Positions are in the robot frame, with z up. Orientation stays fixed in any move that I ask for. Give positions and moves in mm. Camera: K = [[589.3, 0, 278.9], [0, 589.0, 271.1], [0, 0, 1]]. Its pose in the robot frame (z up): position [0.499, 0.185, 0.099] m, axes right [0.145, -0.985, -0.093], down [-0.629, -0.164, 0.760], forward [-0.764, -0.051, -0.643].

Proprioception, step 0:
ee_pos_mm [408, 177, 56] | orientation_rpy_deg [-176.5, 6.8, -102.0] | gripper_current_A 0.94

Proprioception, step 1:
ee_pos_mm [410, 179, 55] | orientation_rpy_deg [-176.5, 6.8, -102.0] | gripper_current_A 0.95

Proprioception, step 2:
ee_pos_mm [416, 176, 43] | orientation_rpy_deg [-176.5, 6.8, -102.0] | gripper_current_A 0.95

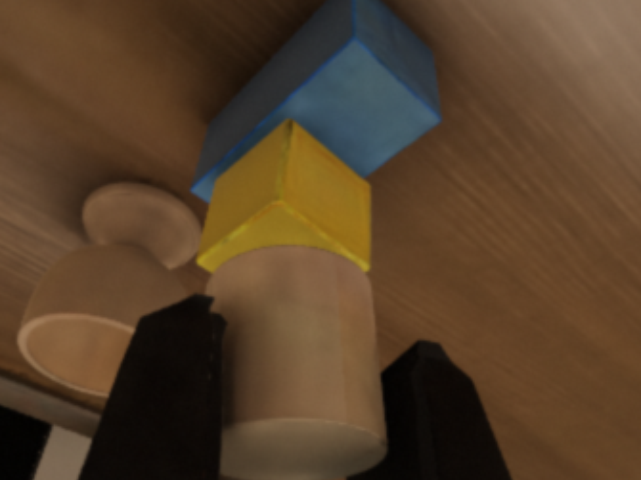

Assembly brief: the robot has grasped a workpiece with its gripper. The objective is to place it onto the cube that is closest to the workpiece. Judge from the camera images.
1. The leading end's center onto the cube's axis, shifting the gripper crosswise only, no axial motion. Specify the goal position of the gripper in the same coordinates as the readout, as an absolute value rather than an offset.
[399, 177, 43]
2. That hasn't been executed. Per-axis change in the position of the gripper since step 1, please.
[6, -3, -12]
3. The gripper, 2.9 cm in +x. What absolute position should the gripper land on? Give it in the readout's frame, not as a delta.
[445, 176, 43]
